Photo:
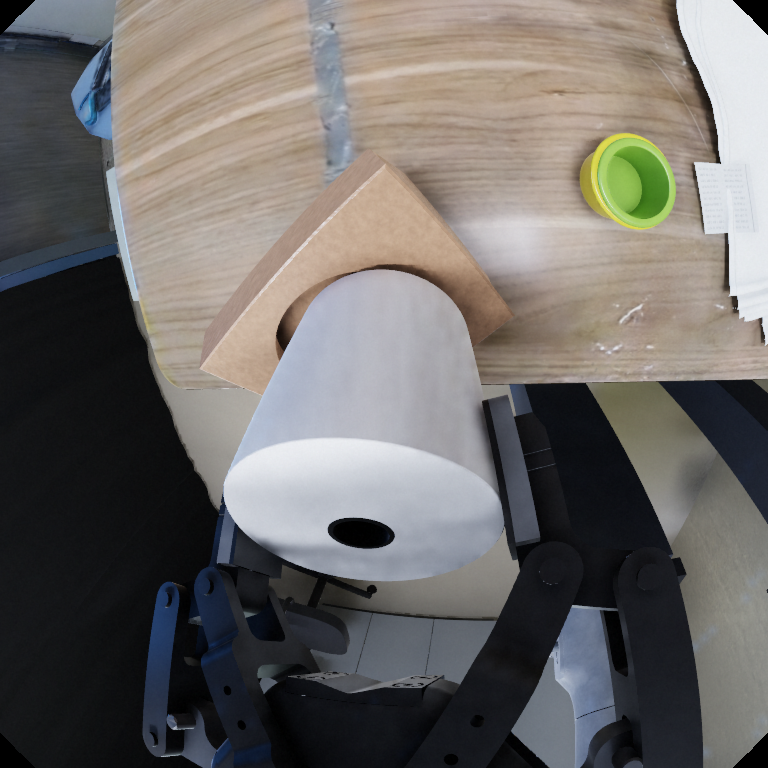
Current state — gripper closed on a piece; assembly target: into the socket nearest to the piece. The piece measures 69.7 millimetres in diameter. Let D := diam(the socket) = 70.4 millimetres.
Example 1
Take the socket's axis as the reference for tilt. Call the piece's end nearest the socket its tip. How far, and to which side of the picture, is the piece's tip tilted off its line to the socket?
15° to the right
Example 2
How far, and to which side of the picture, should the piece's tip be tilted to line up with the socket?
15° to the left
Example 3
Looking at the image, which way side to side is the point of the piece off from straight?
Right
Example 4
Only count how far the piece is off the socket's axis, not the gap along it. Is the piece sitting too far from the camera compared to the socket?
No
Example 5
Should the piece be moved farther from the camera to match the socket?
Yes
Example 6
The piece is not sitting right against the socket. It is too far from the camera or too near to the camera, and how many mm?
Too near to the camera, by 2.9 mm.
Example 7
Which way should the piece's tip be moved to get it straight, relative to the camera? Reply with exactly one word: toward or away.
toward
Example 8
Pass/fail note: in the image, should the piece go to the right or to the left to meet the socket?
To the left
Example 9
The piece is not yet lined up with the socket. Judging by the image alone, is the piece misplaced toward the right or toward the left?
Toward the right
